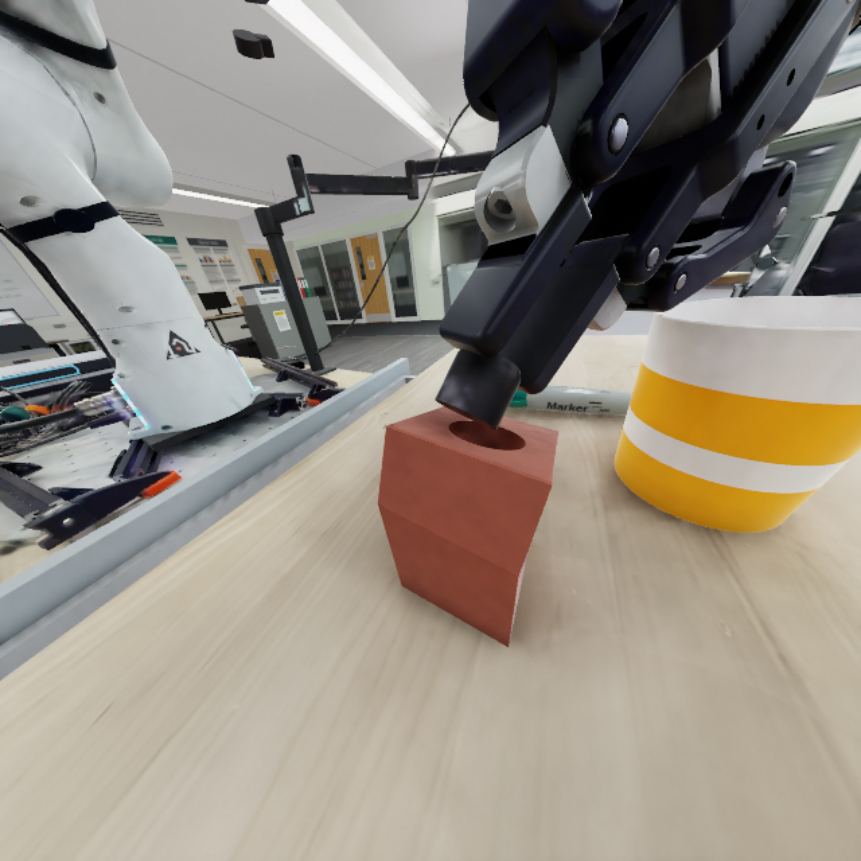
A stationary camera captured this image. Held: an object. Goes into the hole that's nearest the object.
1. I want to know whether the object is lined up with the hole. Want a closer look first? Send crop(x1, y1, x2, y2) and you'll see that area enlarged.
crop(310, 300, 560, 550)
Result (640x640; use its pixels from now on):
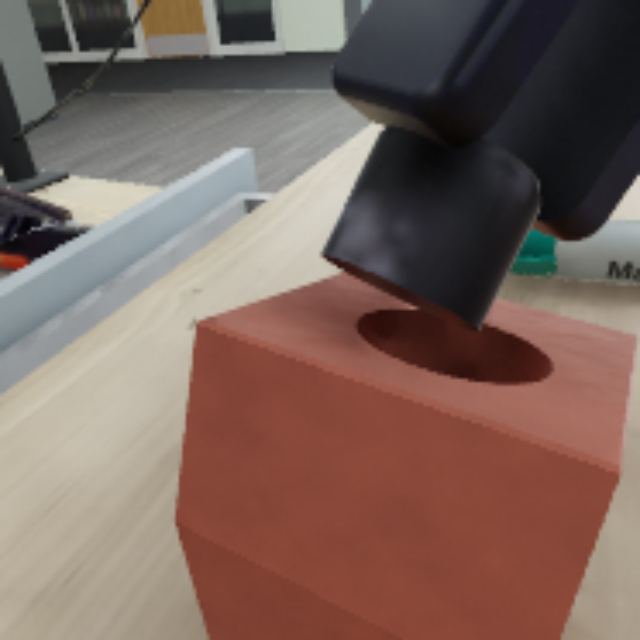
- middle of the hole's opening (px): (452, 341)
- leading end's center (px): (398, 293)
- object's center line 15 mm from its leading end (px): (456, 175)
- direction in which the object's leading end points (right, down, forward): [-0.44, 0.90, 0.04]
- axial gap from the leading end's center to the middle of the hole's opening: 5.0 mm

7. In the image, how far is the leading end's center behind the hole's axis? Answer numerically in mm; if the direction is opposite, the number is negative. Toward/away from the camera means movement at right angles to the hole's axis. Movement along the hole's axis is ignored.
-2.2

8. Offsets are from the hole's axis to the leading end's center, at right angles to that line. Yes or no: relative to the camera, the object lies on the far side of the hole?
No

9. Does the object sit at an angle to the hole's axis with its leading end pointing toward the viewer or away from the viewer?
toward

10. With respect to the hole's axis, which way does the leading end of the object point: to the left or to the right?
left
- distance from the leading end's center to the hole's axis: 7.7 mm
